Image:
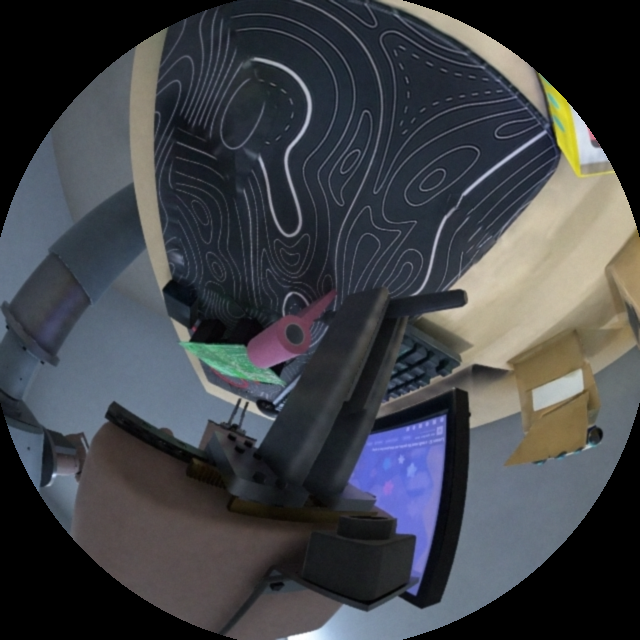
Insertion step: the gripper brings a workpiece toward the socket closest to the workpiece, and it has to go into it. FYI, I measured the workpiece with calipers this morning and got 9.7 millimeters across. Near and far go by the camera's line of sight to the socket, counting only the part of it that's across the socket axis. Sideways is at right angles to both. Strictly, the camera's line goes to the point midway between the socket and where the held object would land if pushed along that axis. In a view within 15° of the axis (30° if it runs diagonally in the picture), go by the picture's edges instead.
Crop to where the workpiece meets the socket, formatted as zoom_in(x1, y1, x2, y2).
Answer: zoom_in(260, 290, 360, 390)
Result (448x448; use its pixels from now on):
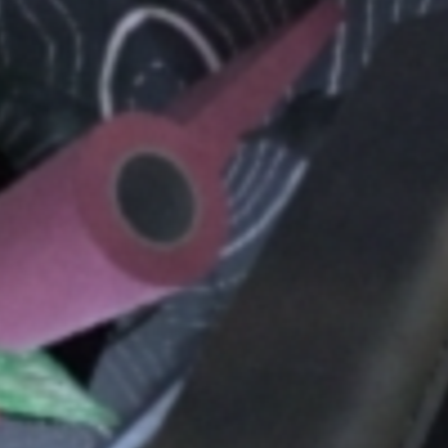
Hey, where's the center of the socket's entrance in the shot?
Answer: [156, 197]
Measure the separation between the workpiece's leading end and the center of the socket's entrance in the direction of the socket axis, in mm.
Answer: 20.6
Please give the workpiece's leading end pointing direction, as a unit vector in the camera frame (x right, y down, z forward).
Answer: [-0.58, 0.09, 0.81]
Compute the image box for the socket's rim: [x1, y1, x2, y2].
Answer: [116, 153, 195, 243]
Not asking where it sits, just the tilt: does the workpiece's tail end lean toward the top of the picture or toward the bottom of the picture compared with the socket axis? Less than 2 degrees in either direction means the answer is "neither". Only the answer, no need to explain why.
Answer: down
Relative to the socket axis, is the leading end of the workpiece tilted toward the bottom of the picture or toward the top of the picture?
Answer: up
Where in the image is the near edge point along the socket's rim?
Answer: [123, 216]
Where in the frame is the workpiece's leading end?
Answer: [237, 138]
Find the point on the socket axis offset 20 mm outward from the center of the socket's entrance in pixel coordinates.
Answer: [230, 156]
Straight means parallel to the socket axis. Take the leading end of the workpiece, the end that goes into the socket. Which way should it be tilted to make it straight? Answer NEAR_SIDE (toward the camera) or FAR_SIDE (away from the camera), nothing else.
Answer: NEAR_SIDE
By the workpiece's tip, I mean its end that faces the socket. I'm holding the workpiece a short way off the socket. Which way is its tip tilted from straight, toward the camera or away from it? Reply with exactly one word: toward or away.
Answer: away
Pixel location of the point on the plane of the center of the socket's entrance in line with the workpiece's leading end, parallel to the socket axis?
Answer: [160, 181]
